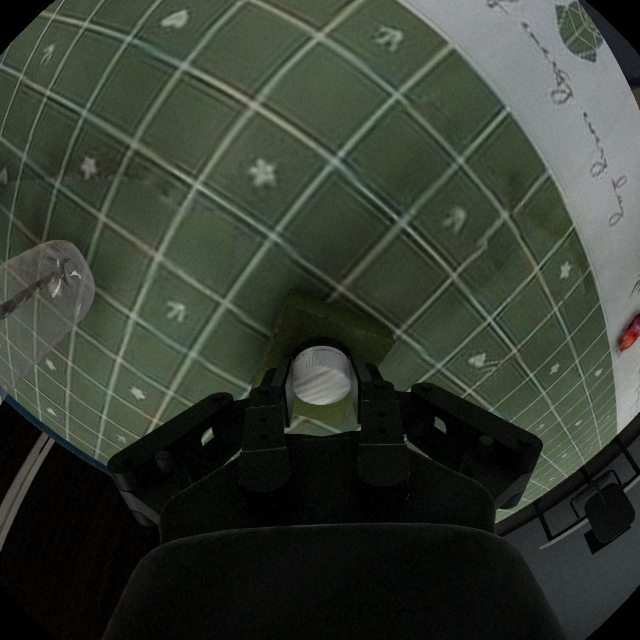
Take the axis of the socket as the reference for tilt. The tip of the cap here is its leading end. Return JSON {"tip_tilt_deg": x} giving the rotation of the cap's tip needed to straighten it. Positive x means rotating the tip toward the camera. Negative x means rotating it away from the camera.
{"tip_tilt_deg": -5}

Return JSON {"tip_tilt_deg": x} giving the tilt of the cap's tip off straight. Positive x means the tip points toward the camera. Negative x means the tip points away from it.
{"tip_tilt_deg": 5}

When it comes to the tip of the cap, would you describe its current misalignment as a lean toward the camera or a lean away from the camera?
Toward
